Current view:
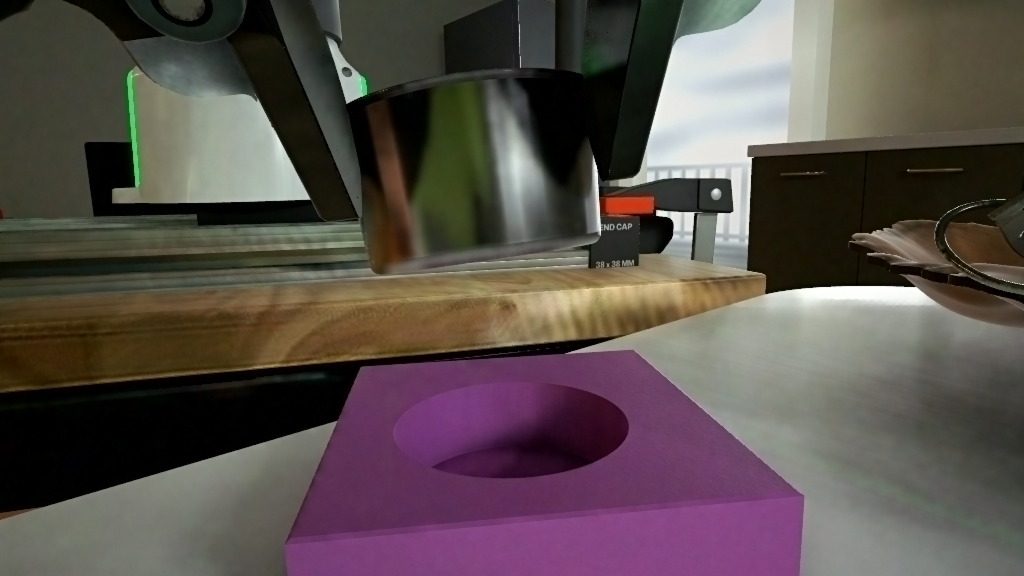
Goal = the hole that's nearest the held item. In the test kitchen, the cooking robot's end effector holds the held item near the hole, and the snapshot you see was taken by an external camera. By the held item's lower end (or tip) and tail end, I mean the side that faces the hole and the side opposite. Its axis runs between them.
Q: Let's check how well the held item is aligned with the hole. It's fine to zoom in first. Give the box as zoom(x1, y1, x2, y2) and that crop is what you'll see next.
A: zoom(250, 46, 780, 576)
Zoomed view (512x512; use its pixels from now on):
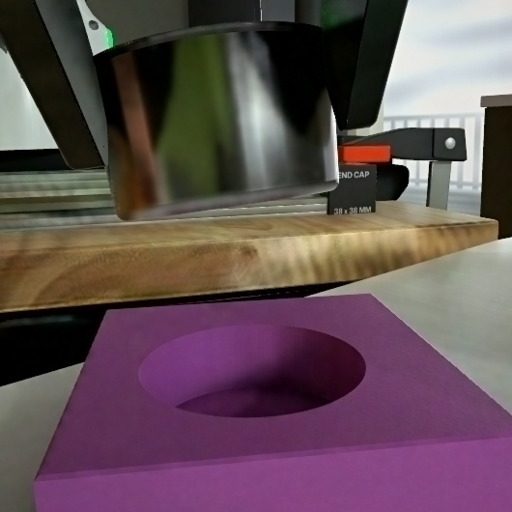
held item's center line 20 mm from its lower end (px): (216, 114)
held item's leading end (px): (229, 206)
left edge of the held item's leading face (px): (120, 222)
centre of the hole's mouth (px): (252, 362)

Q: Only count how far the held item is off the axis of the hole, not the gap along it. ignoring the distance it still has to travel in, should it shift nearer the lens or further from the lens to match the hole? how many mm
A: further from the lens, 2.4 mm

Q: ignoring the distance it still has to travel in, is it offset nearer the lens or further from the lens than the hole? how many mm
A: nearer the lens, 2.4 mm
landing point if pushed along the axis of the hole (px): (235, 366)
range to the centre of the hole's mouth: 13.7 cm

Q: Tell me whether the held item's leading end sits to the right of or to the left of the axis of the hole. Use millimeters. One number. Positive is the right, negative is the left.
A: -4.0

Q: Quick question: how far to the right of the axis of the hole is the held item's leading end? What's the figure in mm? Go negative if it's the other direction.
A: -4.0

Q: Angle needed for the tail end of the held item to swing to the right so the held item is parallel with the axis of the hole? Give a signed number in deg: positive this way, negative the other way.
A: 6.5

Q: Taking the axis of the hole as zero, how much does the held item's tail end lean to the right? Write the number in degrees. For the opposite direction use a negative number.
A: -6.5
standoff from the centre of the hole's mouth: 37.3 mm

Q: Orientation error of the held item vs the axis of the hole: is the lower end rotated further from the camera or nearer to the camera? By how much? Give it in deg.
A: nearer, 6.4°
